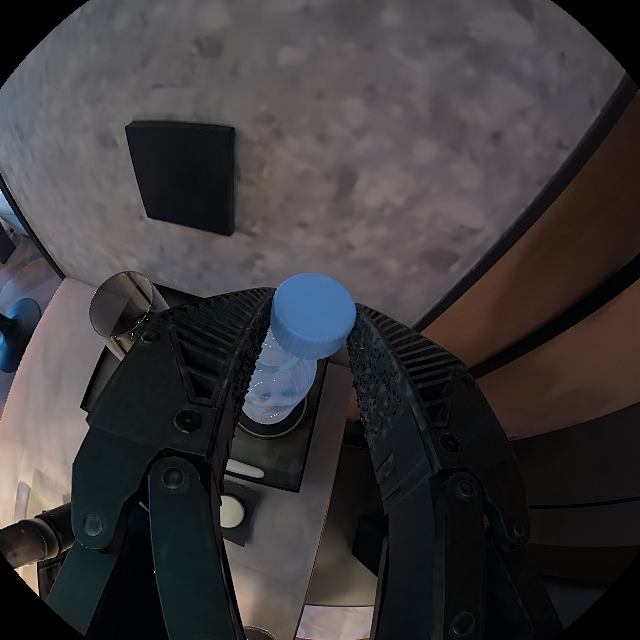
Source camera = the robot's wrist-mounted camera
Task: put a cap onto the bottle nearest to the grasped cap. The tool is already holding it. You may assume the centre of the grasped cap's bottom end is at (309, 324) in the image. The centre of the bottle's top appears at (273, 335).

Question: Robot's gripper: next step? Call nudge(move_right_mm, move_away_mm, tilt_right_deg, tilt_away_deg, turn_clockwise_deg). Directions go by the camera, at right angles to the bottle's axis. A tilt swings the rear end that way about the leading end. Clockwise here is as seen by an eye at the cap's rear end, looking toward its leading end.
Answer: nudge(-13.8, 5.4, 0, -5, 0)

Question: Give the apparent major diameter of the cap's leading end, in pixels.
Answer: 78

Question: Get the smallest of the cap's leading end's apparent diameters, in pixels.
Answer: 65

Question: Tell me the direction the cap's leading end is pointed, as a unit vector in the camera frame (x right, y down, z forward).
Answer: [-0.21, 0.53, 0.82]

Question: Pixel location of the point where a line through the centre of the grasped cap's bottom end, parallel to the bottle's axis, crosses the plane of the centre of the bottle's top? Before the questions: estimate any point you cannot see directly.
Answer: (298, 351)

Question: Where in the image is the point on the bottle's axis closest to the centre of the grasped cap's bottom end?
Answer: (277, 304)

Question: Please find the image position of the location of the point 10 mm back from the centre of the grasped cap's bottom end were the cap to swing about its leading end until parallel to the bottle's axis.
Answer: (313, 311)

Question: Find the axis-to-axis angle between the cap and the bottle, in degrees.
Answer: 5
